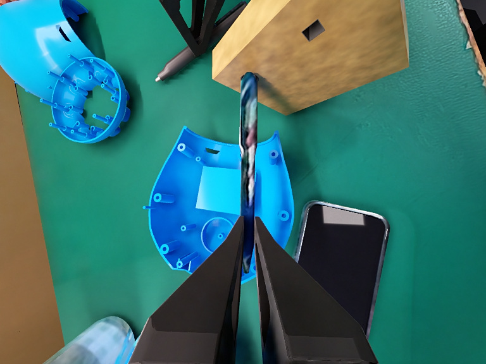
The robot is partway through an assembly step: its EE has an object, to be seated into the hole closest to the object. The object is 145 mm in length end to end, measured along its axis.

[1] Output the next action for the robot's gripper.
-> Tilt the object's back end 3 deg to the near side, pivoting on its leading end. Move the object 8 mm to the far side. Then slide it straight in.
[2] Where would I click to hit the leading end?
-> [249, 73]
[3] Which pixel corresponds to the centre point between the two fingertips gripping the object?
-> [249, 222]
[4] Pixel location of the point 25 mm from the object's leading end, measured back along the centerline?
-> [248, 109]
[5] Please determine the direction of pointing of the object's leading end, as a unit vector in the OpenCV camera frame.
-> [0.01, -1.00, -0.04]
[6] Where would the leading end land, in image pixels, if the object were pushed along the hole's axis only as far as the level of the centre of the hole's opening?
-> [249, 71]
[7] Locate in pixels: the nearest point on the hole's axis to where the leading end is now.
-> [249, 81]
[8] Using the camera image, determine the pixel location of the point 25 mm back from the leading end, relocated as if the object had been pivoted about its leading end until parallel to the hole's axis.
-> [249, 108]
